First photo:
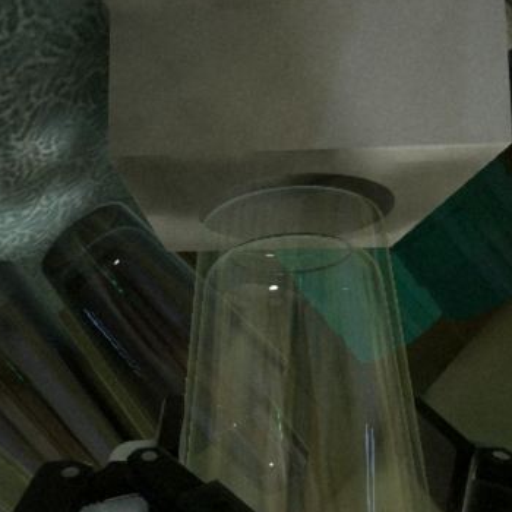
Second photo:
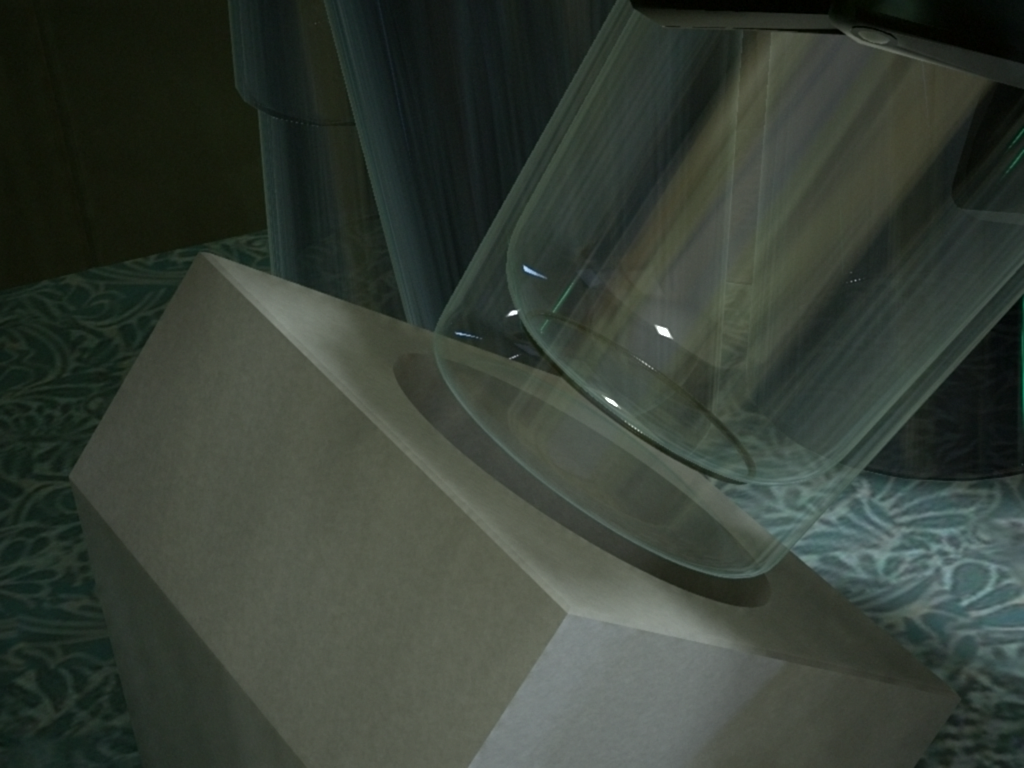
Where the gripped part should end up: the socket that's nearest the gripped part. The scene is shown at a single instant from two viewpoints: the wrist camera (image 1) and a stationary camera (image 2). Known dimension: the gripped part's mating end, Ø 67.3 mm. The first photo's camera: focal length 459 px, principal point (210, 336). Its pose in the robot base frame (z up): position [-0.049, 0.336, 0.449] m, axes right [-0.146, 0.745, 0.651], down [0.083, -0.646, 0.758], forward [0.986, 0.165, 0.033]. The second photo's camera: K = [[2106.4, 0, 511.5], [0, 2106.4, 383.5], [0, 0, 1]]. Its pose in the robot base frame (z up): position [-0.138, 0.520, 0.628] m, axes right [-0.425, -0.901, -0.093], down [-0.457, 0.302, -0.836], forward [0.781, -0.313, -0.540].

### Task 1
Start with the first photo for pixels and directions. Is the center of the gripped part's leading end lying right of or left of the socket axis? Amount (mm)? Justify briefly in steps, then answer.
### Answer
Leading end at (288, 222), socket at (292, 214)
Gap along the axis ≈ 2.5 mm
Pushed straight in, it lands at (288, 215)
Its miss has a component of 4.5 px left
Scale that way ≈ 2.84 px/mm
Offset = 4.5 / 2.84 = 1.6 mm
Answer: Left, 1.6 mm
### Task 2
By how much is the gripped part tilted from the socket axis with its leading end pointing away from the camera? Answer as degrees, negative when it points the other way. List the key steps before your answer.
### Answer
If it were straight, the gripped part would be seen about 72° from end-on
It's seen about 68° from end-on
Its rear end leans 72 - 68 = 4° toward the camera, so its leading end points away from the camera
Answer: 4
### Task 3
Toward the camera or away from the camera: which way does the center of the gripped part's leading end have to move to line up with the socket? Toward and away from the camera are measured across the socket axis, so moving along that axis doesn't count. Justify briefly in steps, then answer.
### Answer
The first photo: leading end at (288, 222), socket at (292, 214)
The second photo: leading end at (594, 459), socket at (583, 475)
Let g be the gap along the axis, d the offset away from the first photo's camera, and s the offset to the right in the first photo
s ≈ -1.6 mm
In the first photo it looks 2.7 mm out along the axis: 0.94 g + 0.33 d = 2.7
In the second photo it looks 0.0 mm across the axis (right is positive): -0.85 d - 0.52 s = 0.0
Solving: g = 2.5 mm, d = 1.0 mm
Answer: Toward
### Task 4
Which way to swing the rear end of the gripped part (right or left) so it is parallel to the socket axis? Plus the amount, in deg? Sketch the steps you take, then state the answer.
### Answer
Leading end at (288, 222)
50 mm back along its center line: (292, 361)
If it were straight, that would be at (290, 362)
The difference has a component of 2.1 px right
At about 2.94 px/mm, that's 2.1 / 2.94 = 0.7 mm
Its rear end leans asin(0.7 / 50) = 1° that way, so its leading end points left
Answer: Left, 1°
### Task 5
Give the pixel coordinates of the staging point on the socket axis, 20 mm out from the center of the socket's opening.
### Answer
(293, 270)
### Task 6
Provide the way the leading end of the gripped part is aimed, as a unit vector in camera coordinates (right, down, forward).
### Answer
[-0.01, -0.99, 0.15]
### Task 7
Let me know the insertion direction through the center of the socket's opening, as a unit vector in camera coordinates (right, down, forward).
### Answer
[0.00, -1.00, 0.08]
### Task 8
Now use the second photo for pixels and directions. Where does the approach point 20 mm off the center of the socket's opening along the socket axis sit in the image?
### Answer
(653, 367)
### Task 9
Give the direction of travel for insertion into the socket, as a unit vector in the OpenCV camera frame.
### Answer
[-0.52, 0.83, 0.20]
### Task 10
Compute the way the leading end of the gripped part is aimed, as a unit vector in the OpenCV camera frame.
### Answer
[-0.55, 0.80, 0.25]
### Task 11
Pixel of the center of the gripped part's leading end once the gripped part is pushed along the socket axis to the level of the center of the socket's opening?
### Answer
(585, 473)
